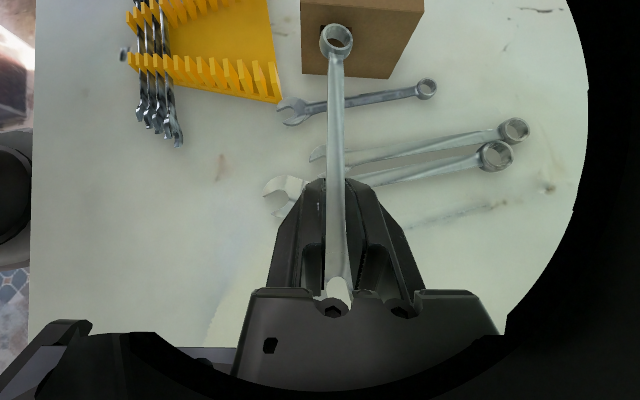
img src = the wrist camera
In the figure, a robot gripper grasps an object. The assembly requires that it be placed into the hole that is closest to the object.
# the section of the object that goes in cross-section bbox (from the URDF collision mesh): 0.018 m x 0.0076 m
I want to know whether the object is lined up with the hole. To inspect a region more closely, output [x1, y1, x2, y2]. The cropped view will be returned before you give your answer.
[230, 0, 430, 200]
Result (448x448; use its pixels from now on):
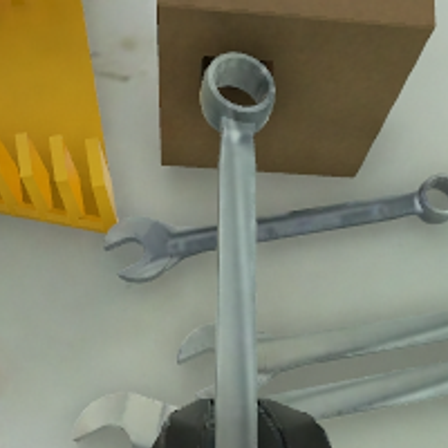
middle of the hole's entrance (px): (236, 74)
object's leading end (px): (237, 65)
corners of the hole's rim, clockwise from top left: (200, 55), (276, 61), (269, 91), (198, 86)
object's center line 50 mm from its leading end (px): (235, 246)
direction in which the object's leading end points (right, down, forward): [0.02, -0.98, 0.20]
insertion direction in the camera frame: [0.02, -0.99, 0.15]
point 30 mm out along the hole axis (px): (234, 177)
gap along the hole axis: 3.9 mm
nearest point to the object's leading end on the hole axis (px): (236, 87)
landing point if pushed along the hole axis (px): (237, 51)
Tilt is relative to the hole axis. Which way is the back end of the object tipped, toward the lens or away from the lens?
Toward the lens
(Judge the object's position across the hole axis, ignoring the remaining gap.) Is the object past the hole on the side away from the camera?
No
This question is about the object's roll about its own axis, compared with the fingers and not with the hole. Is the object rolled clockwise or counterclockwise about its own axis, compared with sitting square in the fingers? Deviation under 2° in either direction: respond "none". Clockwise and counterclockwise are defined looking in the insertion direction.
clockwise
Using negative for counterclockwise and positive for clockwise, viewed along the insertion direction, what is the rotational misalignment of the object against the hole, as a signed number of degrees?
+8°
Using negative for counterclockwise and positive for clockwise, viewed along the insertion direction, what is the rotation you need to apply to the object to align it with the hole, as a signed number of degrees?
-8°
